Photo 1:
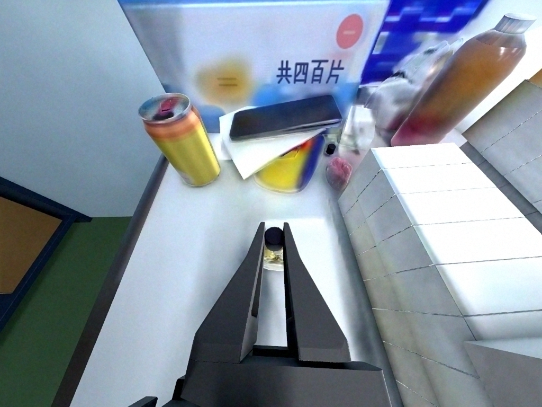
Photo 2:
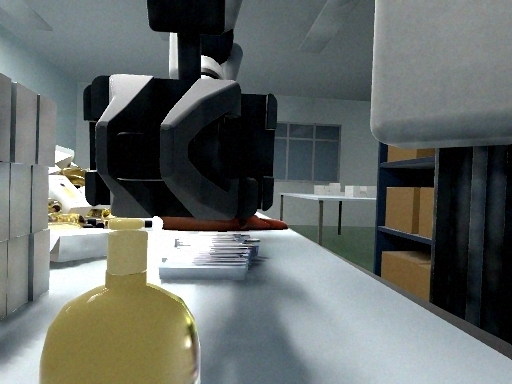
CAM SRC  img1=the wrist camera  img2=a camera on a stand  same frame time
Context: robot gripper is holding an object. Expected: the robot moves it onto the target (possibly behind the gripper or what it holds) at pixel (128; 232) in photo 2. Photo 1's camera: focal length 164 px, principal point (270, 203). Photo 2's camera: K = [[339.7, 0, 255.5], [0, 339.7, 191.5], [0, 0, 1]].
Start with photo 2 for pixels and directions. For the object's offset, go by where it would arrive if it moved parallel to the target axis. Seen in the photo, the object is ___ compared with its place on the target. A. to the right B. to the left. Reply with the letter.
A
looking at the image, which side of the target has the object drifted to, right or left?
right
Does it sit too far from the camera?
Yes.
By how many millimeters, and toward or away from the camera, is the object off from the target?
2 mm away from the camera.
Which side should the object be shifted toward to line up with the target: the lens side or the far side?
the lens side
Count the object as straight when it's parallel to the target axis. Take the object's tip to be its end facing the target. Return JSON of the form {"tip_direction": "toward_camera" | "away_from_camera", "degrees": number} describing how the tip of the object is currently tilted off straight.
{"tip_direction": "away_from_camera", "degrees": 4}
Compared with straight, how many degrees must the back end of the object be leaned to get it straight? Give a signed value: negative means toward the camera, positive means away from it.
+4°
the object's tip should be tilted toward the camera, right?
yes
